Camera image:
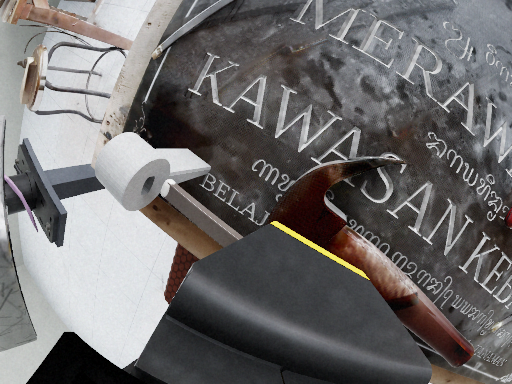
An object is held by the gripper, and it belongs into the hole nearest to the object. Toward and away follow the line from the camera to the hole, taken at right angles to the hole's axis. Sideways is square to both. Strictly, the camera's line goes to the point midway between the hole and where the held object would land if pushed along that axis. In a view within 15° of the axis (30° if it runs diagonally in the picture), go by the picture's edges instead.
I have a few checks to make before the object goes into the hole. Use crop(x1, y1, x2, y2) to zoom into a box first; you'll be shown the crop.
crop(120, 110, 240, 230)
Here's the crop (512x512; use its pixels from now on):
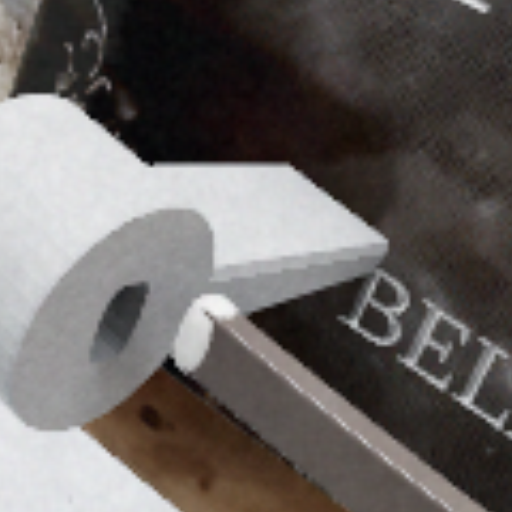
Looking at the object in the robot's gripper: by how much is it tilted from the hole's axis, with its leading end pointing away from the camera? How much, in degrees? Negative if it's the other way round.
2.0
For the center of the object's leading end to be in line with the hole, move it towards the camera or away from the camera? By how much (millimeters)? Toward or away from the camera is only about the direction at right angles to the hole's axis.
2.5 mm away
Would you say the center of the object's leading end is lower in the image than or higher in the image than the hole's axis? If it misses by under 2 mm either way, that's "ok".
Higher
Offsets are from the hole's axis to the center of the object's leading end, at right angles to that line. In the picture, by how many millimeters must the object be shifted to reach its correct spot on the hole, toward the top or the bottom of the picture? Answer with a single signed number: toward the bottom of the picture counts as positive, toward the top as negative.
+5.5 mm
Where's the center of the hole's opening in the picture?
[118, 323]
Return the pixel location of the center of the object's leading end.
[191, 324]
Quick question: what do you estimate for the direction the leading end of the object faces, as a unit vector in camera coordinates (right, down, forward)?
[-0.80, -0.58, 0.16]
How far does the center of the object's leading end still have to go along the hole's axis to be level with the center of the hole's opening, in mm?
8.5 mm
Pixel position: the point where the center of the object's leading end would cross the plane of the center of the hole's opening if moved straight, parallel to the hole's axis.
[141, 280]
